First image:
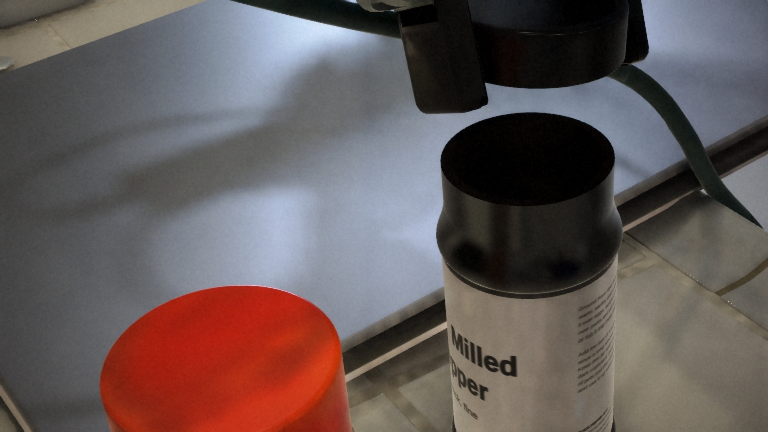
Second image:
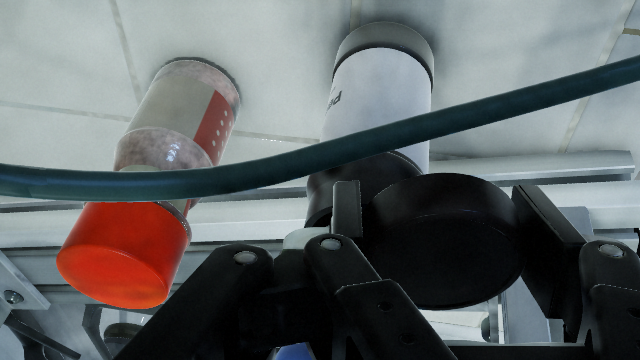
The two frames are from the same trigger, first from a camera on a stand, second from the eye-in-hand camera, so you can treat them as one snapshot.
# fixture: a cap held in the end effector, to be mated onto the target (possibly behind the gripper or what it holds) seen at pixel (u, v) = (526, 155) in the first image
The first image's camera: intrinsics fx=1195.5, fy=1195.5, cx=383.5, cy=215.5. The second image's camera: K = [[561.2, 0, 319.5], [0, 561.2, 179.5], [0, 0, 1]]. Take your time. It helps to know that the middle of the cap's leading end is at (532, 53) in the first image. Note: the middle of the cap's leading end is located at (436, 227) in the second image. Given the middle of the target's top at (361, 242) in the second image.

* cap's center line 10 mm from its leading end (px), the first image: (534, 14)
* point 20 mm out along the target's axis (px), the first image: (525, 79)
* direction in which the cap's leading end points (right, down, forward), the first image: [0.02, 0.87, 0.50]
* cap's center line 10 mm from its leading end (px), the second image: (440, 255)
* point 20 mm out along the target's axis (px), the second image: (355, 294)
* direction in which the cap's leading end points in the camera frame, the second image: [0.05, -0.70, 0.71]
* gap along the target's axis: 10 mm
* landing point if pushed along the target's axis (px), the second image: (436, 202)
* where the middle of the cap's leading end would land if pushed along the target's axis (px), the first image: (533, 87)
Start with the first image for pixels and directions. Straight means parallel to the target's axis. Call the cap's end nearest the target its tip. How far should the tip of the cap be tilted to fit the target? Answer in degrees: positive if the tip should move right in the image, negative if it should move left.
+2.7°
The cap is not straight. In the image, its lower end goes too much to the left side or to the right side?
left
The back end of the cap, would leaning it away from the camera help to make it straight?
No
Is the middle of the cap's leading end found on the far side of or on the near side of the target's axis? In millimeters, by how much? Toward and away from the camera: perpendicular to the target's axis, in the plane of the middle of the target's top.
far side, 32 mm
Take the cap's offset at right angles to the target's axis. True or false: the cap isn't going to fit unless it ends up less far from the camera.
True
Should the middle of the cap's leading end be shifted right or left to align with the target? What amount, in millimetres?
left, 2 mm
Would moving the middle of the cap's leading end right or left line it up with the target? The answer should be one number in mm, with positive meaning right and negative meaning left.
-2
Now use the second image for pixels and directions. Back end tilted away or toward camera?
toward
